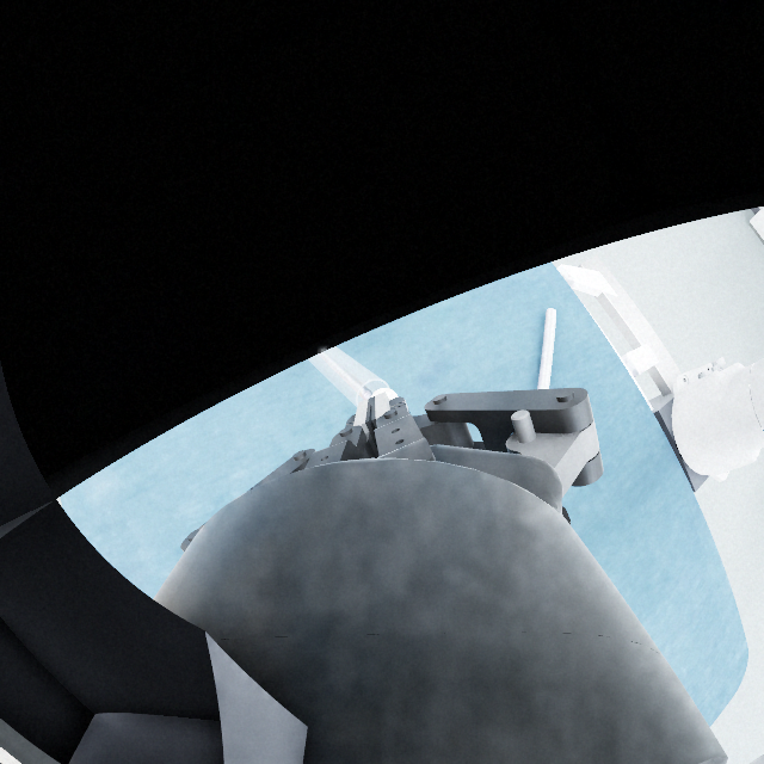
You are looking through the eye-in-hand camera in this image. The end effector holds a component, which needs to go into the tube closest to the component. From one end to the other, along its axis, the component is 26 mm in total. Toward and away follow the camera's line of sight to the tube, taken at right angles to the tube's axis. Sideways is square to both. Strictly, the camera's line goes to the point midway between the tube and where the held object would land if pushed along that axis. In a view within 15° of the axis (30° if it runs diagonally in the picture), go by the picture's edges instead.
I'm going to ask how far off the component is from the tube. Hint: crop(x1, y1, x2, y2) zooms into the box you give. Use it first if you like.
crop(310, 330, 430, 450)
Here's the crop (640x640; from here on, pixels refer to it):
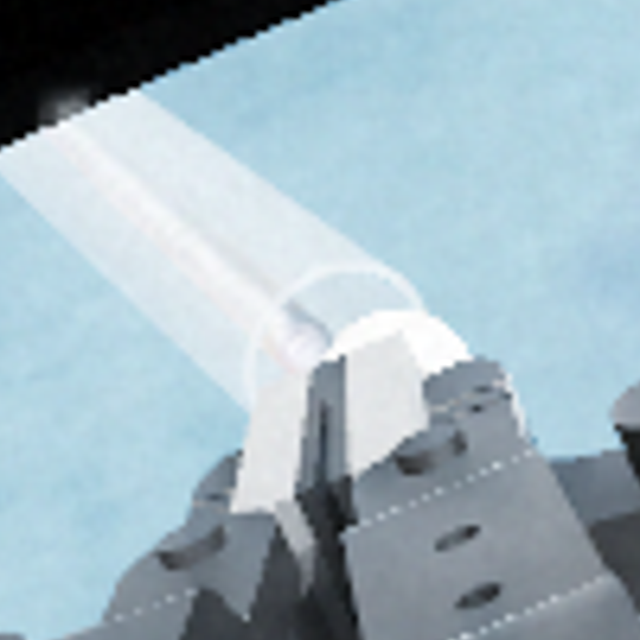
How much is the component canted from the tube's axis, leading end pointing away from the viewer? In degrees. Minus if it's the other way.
23
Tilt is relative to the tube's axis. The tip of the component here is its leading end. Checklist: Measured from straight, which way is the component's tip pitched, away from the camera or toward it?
The tip is pitched 23° away from the camera.
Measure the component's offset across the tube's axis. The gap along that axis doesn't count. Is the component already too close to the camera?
No
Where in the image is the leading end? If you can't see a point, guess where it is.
(397, 380)
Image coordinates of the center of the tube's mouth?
(340, 359)
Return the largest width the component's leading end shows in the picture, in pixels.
152 px
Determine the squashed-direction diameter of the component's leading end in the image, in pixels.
142 px
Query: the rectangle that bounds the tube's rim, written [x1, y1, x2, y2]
[258, 273, 419, 442]
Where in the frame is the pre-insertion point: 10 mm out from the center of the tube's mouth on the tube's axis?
(384, 394)
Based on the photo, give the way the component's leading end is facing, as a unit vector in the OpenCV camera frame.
[0.00, -0.27, 0.96]
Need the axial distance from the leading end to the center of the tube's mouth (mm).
5.8 mm
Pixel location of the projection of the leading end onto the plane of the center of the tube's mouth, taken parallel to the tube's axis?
(371, 360)
